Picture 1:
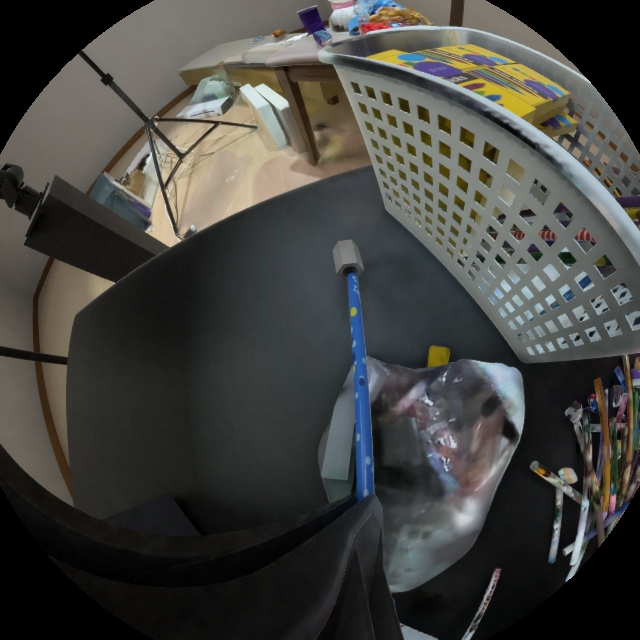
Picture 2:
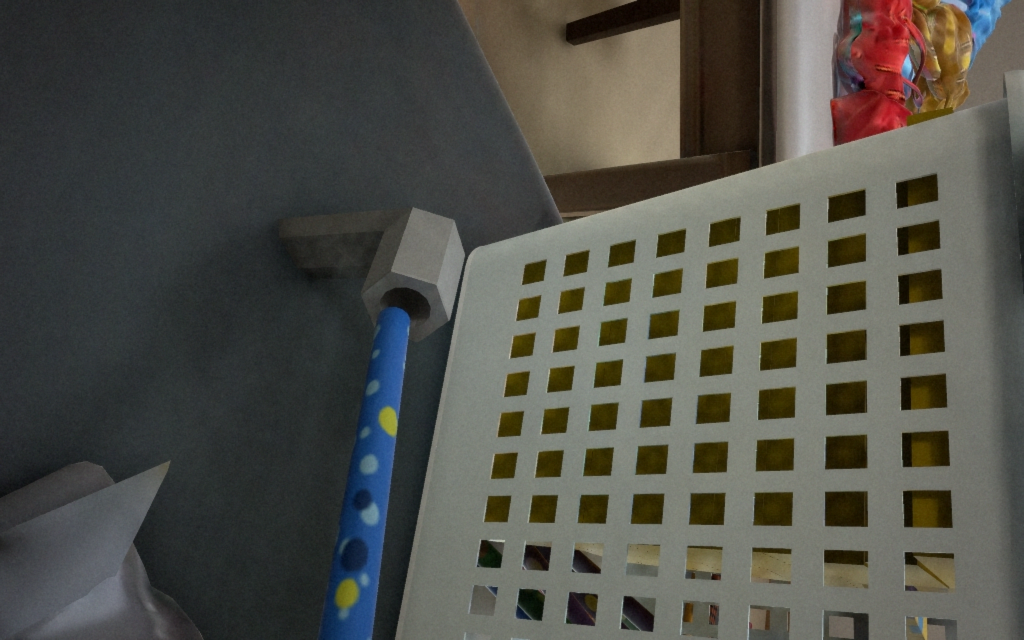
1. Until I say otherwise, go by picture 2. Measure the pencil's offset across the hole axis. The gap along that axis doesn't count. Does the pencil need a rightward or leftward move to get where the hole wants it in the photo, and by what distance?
Rightward, 1.5 mm
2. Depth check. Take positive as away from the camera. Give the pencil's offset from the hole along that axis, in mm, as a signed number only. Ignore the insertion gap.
+2.0
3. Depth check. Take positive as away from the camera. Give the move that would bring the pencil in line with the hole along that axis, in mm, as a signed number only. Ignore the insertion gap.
-2.0
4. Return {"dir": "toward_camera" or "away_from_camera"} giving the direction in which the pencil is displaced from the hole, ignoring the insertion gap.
{"dir": "away_from_camera"}
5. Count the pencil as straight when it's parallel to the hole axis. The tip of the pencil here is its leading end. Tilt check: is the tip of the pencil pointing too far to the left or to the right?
left
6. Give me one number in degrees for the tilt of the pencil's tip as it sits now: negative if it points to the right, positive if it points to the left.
+5°
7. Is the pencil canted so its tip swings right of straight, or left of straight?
Left
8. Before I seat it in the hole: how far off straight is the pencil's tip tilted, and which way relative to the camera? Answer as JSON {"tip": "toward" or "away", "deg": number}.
{"tip": "away", "deg": 8}
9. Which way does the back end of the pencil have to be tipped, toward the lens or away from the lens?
Away from the lens
